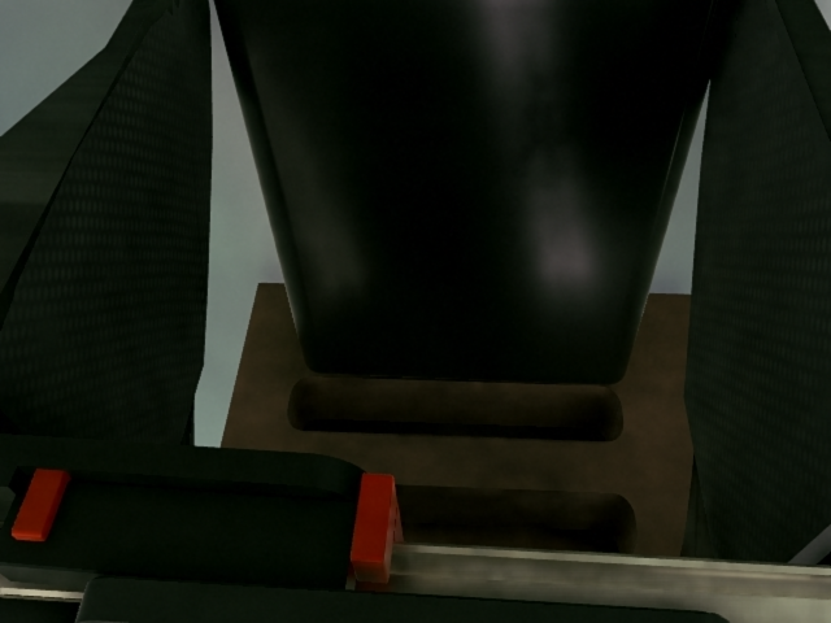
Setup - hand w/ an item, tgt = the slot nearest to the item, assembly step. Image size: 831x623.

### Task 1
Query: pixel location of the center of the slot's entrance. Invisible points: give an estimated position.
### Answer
[453, 408]
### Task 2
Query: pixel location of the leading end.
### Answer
[462, 367]
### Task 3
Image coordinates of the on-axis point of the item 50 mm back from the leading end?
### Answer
[464, 213]
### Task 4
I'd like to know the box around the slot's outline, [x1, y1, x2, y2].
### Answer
[283, 376, 626, 442]
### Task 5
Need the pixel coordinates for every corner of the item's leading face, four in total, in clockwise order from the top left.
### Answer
[313, 346], [617, 357], [620, 389], [308, 376]
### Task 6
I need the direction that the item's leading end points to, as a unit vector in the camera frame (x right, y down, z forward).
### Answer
[0.04, 0.63, 0.78]
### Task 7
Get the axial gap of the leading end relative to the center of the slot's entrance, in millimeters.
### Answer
6.2 mm
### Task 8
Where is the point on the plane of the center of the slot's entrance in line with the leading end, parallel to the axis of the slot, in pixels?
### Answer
[462, 381]
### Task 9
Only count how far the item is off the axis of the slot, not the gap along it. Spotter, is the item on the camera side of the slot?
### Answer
No
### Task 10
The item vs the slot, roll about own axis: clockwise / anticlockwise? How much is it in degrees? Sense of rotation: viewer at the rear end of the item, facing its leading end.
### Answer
clockwise, 1.1°
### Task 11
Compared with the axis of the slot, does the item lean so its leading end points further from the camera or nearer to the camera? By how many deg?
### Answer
further, 0.1°
